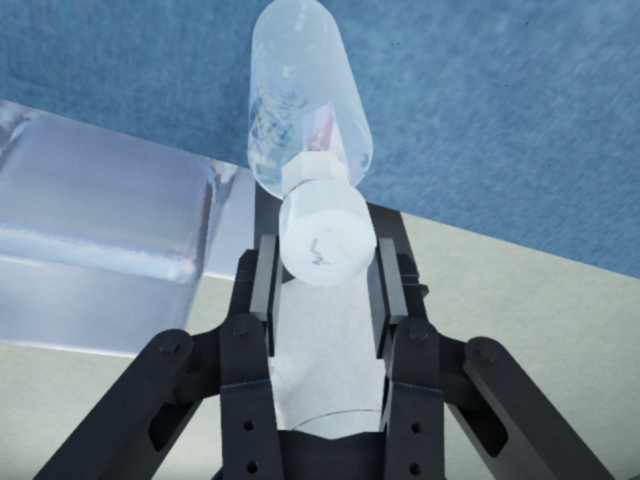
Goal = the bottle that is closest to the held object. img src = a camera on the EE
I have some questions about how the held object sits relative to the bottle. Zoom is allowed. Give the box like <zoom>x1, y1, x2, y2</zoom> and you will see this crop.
<zoom>250, 140, 410, 300</zoom>
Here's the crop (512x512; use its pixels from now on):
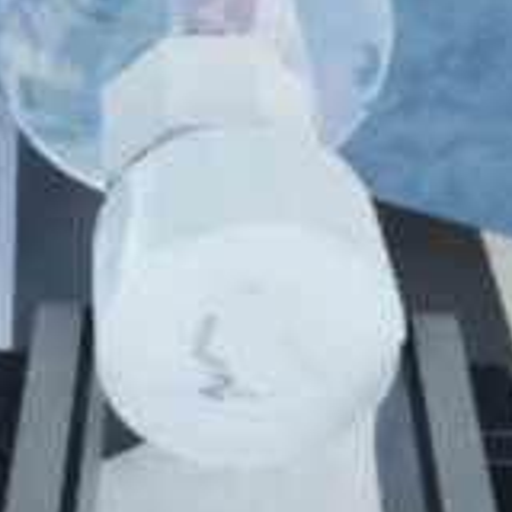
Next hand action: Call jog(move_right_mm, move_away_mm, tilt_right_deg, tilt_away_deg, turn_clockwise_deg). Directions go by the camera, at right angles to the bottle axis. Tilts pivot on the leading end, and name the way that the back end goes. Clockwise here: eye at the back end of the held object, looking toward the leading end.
jog(-1.6, -0.5, -1, 7, 0)
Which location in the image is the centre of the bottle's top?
(217, 211)
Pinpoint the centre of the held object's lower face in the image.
(234, 241)
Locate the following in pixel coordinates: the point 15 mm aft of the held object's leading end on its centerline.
(246, 321)
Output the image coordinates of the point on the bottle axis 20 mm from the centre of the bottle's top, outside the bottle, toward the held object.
(231, 332)
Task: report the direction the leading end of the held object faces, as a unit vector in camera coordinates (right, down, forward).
[-0.08, -0.62, 0.78]
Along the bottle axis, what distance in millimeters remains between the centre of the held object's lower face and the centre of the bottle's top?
5.0 mm
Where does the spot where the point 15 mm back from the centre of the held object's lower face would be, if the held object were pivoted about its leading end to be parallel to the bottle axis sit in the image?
(246, 333)
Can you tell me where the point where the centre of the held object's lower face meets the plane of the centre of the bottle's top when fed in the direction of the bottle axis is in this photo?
(231, 213)
